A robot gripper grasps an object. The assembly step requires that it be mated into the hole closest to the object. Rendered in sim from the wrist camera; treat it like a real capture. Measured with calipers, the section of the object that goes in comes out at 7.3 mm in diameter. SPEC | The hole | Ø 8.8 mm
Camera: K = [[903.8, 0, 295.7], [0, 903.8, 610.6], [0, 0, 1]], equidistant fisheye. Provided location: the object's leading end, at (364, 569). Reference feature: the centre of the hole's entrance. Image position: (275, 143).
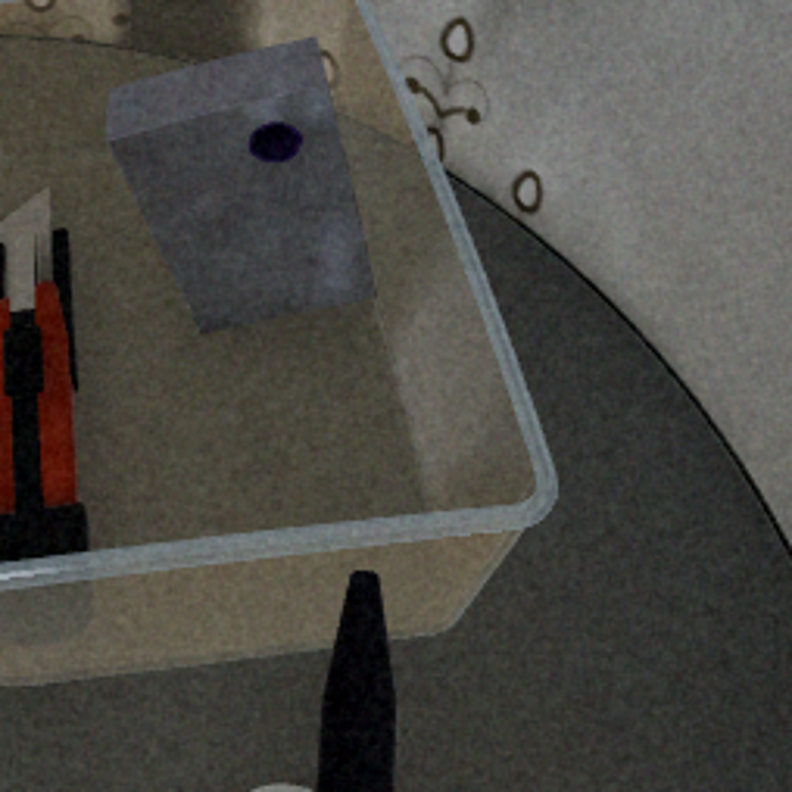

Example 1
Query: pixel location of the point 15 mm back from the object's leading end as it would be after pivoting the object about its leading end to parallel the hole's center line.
(378, 674)

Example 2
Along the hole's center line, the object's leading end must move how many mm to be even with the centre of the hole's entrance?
92.8 mm

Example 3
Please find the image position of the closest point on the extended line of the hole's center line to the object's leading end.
(331, 576)

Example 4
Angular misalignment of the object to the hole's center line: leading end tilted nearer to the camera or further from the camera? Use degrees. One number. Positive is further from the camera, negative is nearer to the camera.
0

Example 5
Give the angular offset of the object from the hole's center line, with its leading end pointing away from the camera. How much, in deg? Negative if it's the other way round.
0

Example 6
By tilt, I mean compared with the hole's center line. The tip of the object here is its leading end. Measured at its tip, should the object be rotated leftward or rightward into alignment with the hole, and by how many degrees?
Leftward, 9°

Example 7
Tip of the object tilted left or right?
Right

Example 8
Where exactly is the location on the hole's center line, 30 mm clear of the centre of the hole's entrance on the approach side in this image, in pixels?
(289, 247)

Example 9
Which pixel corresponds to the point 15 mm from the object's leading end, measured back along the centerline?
(360, 675)

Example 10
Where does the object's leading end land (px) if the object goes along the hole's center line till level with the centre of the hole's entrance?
(298, 136)

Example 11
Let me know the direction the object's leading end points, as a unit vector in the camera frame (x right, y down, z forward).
[0.06, -0.93, 0.36]

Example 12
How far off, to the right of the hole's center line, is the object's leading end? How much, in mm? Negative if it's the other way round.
4.6

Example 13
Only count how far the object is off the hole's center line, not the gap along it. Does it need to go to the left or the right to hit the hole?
left

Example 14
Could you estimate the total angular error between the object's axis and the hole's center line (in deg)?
9
